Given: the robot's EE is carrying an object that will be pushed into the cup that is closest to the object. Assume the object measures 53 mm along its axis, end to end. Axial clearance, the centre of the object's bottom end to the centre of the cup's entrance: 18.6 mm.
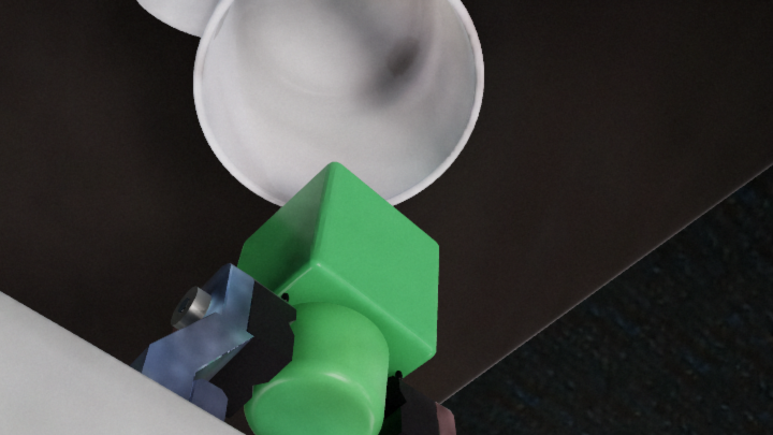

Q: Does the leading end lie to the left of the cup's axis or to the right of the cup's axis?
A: left

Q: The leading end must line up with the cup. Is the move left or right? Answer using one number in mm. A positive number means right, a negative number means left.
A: 1.6

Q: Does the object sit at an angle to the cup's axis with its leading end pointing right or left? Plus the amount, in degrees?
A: right, 8°

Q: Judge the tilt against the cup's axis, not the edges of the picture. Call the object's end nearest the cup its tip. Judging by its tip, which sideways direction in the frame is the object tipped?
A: Right

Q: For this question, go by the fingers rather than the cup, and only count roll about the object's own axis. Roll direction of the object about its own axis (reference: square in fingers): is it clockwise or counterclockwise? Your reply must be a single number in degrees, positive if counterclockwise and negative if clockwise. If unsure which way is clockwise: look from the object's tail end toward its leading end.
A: -1

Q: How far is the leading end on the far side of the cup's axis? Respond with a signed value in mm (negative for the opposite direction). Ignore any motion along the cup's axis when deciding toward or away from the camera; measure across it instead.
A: 27.6

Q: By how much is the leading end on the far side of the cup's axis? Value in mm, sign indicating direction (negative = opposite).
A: 27.6

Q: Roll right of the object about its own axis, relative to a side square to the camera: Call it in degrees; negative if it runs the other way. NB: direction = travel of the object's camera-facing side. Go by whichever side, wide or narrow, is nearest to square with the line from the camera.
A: 34

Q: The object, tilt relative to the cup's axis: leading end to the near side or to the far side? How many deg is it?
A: near side, 4°

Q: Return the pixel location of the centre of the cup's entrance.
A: (339, 90)

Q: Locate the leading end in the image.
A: (341, 243)

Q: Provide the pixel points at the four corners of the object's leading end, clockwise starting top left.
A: (240, 242), (334, 155), (443, 244), (346, 321)

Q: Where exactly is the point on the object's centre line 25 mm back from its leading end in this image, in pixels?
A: (328, 318)

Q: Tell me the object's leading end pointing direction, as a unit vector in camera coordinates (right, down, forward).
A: [0.08, -0.64, 0.76]

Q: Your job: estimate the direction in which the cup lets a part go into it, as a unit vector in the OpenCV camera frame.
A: [-0.05, -0.59, 0.80]

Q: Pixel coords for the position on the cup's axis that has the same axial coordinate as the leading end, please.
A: (341, 127)

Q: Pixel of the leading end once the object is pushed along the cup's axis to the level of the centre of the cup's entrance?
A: (338, 201)

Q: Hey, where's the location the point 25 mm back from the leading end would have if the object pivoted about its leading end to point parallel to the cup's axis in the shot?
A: (344, 311)
